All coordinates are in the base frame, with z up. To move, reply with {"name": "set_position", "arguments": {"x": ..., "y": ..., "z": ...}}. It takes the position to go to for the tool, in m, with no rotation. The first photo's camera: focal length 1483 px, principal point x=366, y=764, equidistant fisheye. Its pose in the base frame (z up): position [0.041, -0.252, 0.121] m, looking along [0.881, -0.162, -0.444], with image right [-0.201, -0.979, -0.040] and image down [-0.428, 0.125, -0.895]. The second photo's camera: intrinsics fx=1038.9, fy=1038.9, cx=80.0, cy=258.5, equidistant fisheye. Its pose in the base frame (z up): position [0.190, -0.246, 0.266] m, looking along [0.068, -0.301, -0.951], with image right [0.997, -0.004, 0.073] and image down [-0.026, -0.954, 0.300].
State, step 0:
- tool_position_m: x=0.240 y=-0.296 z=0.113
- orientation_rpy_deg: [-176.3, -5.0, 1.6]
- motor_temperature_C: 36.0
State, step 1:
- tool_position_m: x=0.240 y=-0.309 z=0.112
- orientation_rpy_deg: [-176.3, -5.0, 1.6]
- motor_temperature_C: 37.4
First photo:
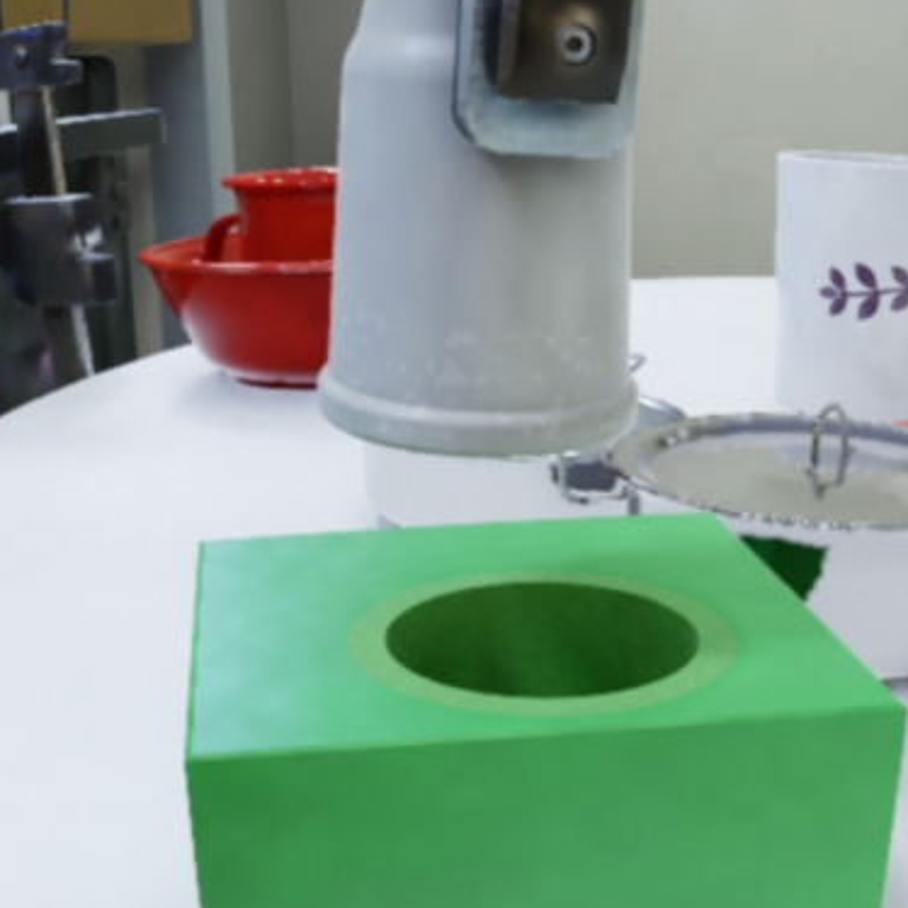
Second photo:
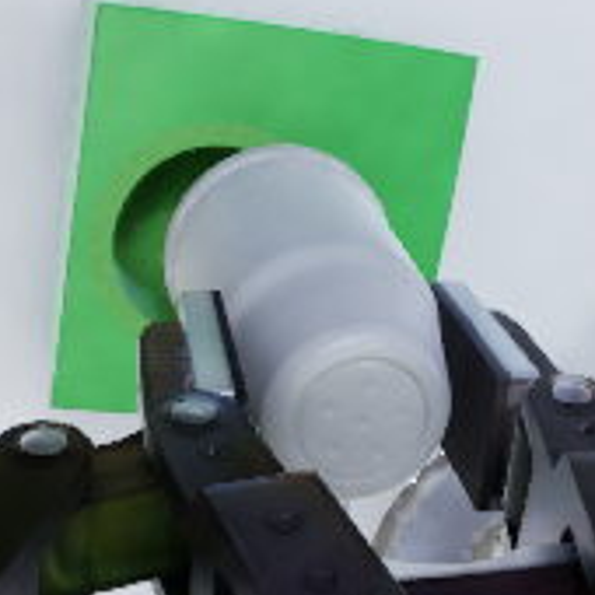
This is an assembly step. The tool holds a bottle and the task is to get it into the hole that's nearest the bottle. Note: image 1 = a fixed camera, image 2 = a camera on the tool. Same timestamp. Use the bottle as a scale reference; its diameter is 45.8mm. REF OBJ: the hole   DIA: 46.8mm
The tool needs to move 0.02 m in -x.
{"name": "set_position", "arguments": {"x": 0.220, "y": -0.309, "z": 0.112}}
